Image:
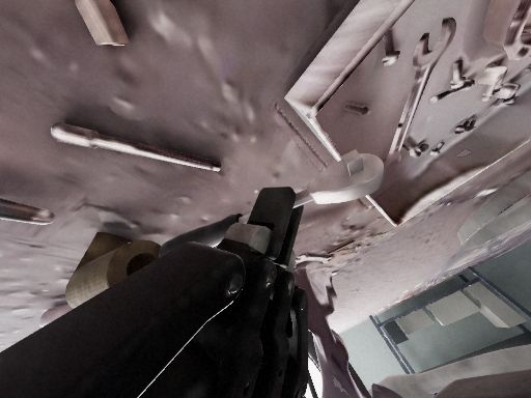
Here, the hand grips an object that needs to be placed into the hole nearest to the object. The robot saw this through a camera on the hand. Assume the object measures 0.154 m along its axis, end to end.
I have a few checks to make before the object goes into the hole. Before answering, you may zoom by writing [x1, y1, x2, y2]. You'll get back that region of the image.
[90, 180, 260, 350]
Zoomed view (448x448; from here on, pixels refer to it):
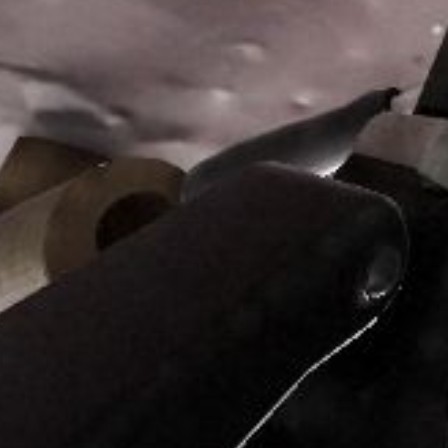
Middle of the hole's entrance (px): (139, 230)
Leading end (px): (196, 195)
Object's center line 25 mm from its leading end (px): (254, 171)
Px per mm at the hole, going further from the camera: 3.9
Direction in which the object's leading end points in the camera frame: [-0.86, 0.38, 0.34]
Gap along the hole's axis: 15.4 mm
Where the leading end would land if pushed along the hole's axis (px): (163, 208)
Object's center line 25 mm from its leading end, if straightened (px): (255, 171)

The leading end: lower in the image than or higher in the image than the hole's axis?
Higher

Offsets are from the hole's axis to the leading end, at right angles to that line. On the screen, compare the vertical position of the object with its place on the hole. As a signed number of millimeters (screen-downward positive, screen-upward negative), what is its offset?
-3.6 mm

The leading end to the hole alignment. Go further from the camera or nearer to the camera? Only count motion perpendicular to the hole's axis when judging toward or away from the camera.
Nearer

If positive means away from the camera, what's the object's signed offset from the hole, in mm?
+8.0 mm

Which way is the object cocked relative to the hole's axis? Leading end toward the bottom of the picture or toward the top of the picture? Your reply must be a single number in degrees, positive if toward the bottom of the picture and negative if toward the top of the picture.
0
